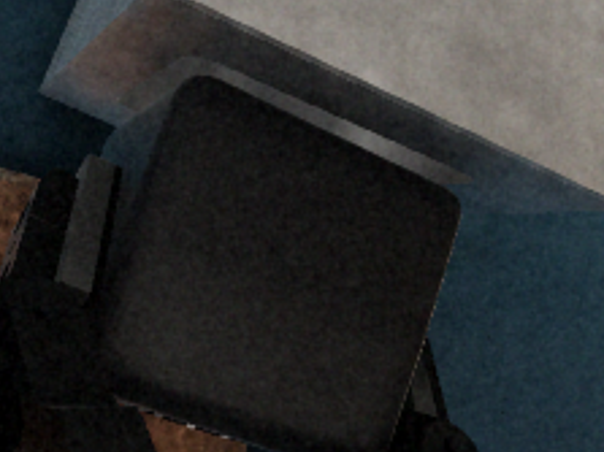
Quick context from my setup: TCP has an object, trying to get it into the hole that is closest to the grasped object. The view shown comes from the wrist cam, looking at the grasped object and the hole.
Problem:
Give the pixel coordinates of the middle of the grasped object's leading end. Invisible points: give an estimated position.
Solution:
[269, 151]
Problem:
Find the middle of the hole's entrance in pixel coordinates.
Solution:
[272, 136]
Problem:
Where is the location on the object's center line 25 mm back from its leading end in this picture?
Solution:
[230, 266]
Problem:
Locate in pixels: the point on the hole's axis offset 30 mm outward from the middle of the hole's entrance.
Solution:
[222, 275]
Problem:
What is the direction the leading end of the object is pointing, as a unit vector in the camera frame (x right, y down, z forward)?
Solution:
[0.32, -0.88, 0.36]
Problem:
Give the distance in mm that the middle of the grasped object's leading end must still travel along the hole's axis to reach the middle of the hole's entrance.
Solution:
3.0 mm
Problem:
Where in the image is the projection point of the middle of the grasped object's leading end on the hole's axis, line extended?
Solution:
[267, 150]
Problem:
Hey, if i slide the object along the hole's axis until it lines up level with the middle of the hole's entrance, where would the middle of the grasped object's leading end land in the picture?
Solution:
[274, 137]
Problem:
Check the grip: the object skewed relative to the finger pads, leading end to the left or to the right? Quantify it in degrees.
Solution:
1° left
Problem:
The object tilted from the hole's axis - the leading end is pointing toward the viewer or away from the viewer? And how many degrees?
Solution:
4° away
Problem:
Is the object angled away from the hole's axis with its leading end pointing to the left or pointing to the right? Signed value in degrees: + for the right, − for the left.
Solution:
-1
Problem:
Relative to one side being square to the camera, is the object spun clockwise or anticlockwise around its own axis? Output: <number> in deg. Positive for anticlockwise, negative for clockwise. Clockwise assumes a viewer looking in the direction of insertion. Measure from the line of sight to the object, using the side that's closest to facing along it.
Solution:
-20
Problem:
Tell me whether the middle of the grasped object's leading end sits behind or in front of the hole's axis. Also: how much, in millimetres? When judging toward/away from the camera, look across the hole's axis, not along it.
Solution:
Unclear from this view: somewhere between 9.0 mm in front and 2.0 mm behind. A closer look or another angle would help.
